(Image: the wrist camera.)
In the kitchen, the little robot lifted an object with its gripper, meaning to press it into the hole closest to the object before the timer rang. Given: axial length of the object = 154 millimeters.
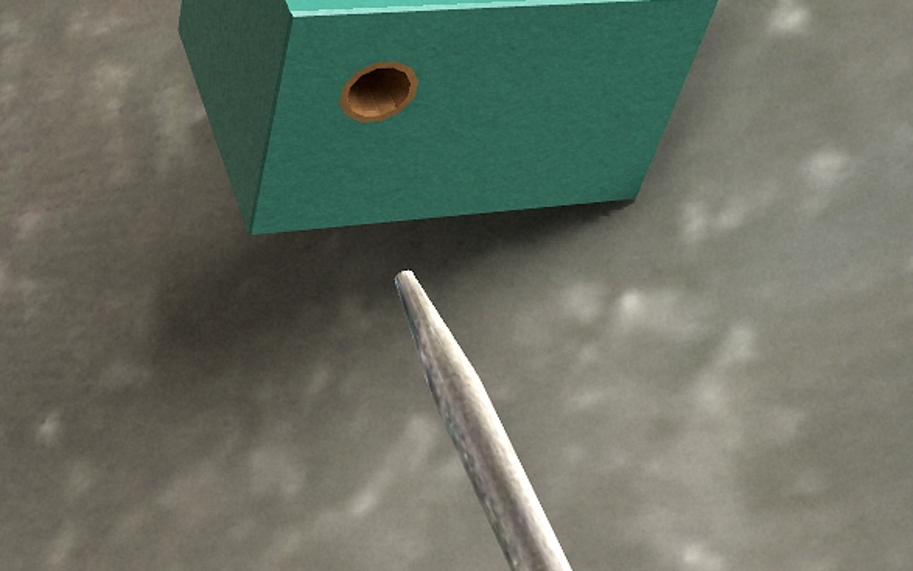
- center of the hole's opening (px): (379, 92)
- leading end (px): (403, 276)
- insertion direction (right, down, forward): [-0.32, -0.73, 0.61]
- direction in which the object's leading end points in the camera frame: [-0.38, -0.78, 0.50]
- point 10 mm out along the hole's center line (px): (405, 153)
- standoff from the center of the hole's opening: 27.0 mm
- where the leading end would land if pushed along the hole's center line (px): (330, 99)
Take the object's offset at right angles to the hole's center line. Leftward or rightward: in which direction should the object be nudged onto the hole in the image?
Rightward
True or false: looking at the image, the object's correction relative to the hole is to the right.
True
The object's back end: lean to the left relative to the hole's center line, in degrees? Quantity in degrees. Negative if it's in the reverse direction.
-2
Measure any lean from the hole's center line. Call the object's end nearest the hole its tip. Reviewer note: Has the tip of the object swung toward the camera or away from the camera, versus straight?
The tip has swung 8° toward the camera.
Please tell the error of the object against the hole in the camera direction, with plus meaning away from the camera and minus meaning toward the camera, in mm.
-2.1 mm
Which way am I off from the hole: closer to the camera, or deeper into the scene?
Closer to the camera.
